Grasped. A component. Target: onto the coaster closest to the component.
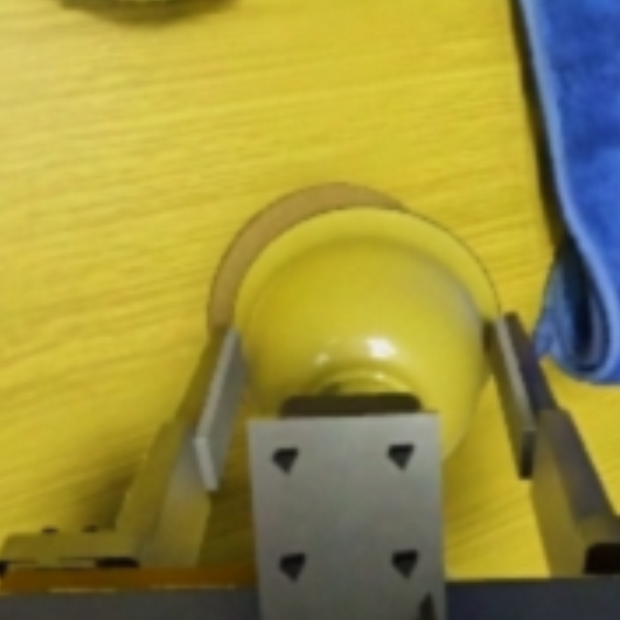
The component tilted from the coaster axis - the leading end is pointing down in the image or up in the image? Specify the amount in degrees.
8 deg up
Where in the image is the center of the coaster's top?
x=337, y=313
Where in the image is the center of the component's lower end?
x=366, y=335
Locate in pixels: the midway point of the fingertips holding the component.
x=366, y=345
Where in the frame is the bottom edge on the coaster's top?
x=338, y=430
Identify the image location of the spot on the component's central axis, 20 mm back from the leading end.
x=365, y=363
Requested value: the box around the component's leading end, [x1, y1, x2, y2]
[231, 203, 501, 447]
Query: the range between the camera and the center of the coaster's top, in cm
25.6 cm
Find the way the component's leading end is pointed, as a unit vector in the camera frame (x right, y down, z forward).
[0.02, -0.40, 0.92]
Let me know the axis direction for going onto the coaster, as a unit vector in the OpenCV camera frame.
[-0.42, -0.25, 0.88]
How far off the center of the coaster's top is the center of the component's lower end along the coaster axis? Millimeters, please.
Hard to tell at this size: probably 14 to 41 mm. A closer look would settle it.
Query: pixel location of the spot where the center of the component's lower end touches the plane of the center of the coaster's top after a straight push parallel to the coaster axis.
x=335, y=314
